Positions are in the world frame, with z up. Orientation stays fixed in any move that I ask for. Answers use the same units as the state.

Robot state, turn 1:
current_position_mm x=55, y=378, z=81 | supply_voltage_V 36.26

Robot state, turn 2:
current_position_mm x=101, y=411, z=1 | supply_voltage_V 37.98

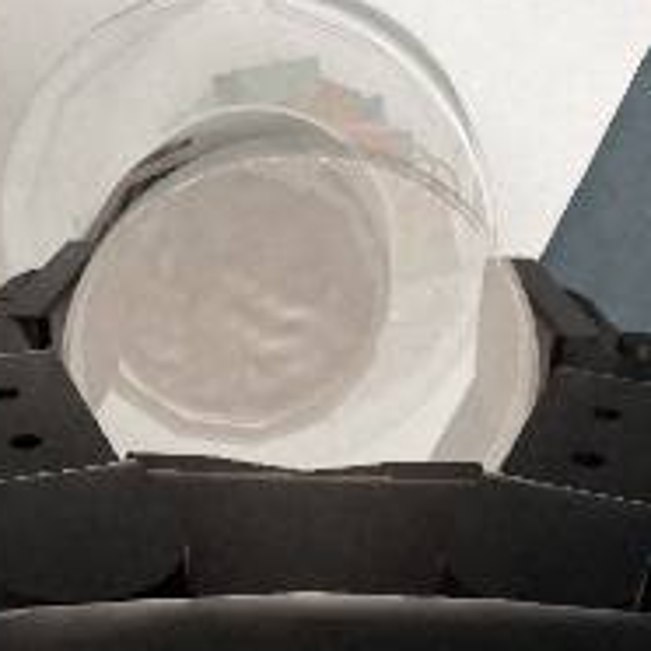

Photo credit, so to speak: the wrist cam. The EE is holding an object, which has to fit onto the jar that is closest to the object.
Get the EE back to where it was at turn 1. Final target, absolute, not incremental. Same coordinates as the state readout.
x=55, y=378, z=81
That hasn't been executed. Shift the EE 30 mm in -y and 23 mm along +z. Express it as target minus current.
x=0, y=-30, z=23
